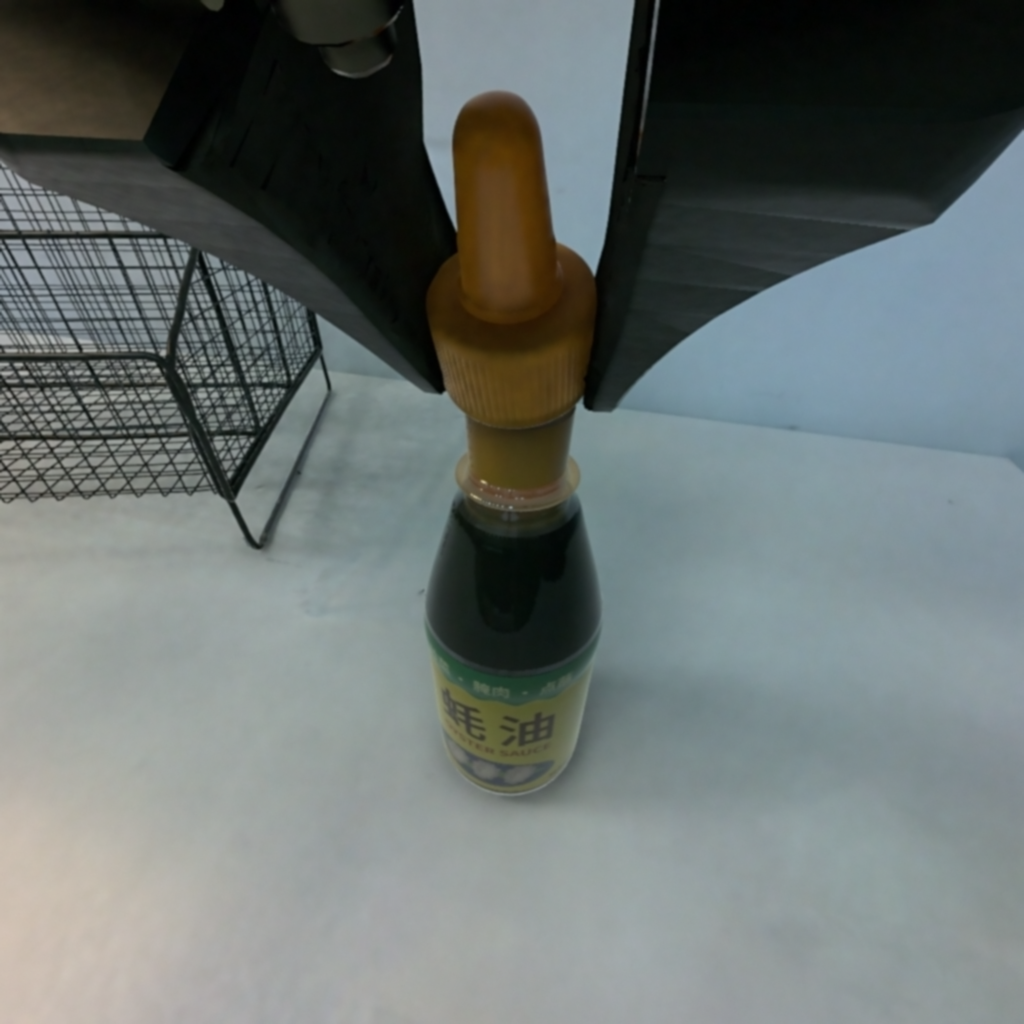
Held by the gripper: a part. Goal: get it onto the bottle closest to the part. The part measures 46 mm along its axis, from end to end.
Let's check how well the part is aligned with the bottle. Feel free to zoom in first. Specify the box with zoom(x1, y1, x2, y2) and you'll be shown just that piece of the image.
zoom(290, 50, 800, 560)
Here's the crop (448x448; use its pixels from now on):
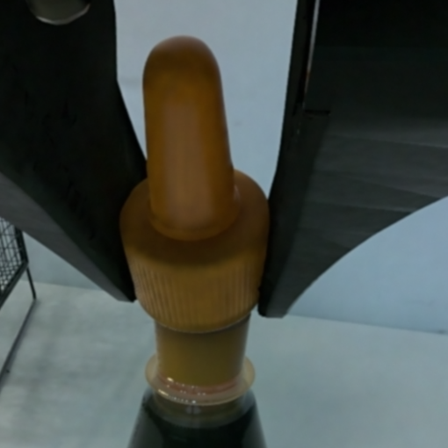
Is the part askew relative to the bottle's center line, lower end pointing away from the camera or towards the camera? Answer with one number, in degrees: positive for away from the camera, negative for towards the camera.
+25
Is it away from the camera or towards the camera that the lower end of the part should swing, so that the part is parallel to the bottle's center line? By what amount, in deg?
towards, 25°
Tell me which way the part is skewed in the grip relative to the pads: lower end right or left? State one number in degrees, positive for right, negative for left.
+1
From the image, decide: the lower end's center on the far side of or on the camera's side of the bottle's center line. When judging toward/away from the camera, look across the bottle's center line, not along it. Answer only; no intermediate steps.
camera's side
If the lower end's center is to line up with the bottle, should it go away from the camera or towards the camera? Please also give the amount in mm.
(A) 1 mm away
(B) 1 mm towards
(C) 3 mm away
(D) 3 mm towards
C
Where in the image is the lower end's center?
x=200, y=280
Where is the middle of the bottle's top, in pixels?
x=201, y=309
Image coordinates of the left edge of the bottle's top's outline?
x=152, y=308
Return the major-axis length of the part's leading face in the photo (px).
131 px
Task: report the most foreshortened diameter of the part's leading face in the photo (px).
100 px
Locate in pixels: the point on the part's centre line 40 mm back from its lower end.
x=182, y=92
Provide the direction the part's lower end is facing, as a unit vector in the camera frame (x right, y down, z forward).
[0.08, 0.43, 0.90]
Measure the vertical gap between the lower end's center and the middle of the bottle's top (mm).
9 mm
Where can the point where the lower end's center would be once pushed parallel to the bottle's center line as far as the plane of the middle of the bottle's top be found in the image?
x=199, y=315
